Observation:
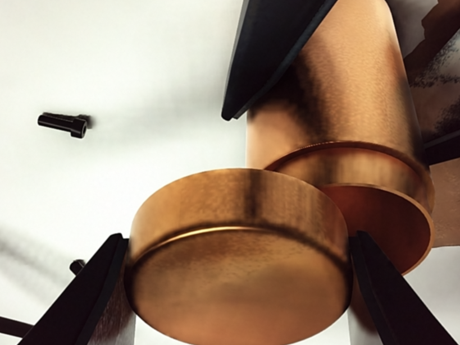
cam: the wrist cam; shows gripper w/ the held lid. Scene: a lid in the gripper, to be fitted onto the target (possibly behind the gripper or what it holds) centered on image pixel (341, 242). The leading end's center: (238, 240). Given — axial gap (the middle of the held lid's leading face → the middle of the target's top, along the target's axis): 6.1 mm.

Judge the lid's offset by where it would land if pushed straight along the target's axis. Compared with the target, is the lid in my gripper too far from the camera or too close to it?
It's too close to the camera.
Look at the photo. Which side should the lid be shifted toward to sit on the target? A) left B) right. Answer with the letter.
B
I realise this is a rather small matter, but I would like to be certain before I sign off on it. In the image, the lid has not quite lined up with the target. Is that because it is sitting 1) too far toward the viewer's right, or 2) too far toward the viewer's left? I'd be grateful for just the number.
2
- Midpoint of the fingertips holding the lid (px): (238, 240)
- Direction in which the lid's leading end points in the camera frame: [0.02, -0.70, 0.71]
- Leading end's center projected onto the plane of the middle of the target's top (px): (239, 209)
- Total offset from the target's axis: 19.2 mm
